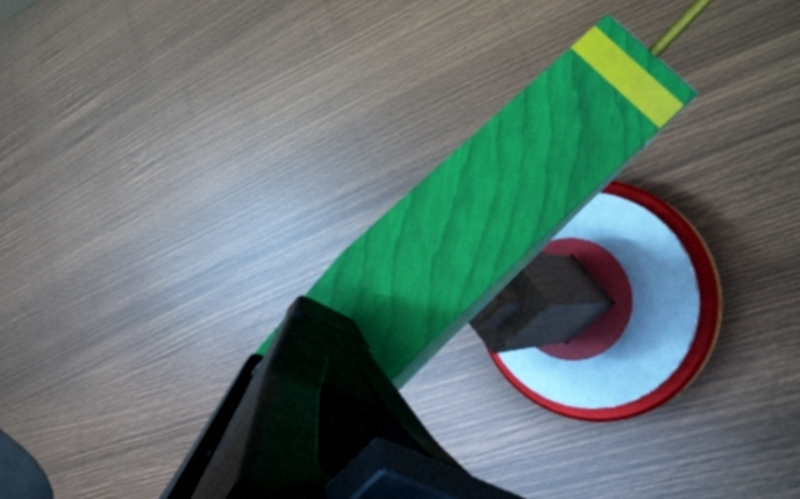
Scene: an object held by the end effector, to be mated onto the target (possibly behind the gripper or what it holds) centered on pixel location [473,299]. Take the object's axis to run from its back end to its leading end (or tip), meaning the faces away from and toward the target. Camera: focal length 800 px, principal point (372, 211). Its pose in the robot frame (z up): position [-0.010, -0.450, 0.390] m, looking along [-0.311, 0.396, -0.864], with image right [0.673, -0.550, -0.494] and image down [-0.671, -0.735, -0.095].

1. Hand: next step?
Tilt the object's back end 13° up in the image and 4° farther from the camera, pivoting on its leading end. Move the object 2 mm closer to the camera. Then guide it straight on.
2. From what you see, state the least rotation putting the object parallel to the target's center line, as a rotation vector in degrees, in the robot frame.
[-12, 5, 0]
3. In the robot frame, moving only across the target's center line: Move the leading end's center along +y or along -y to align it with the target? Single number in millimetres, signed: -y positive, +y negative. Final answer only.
1
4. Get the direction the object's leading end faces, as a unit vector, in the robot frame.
[0.09, 0.21, -0.97]
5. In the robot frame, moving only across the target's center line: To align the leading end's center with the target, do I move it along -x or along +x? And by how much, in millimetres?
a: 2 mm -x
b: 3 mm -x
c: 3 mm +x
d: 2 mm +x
d
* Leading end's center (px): (419, 300)
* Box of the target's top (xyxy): [447, 271, 499, 327]
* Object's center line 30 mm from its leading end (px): (372, 328)
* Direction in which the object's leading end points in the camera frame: [0.43, -0.12, 0.90]
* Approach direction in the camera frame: [0.49, 0.10, 0.86]
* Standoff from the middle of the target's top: 35 mm
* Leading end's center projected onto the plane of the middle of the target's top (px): (468, 300)
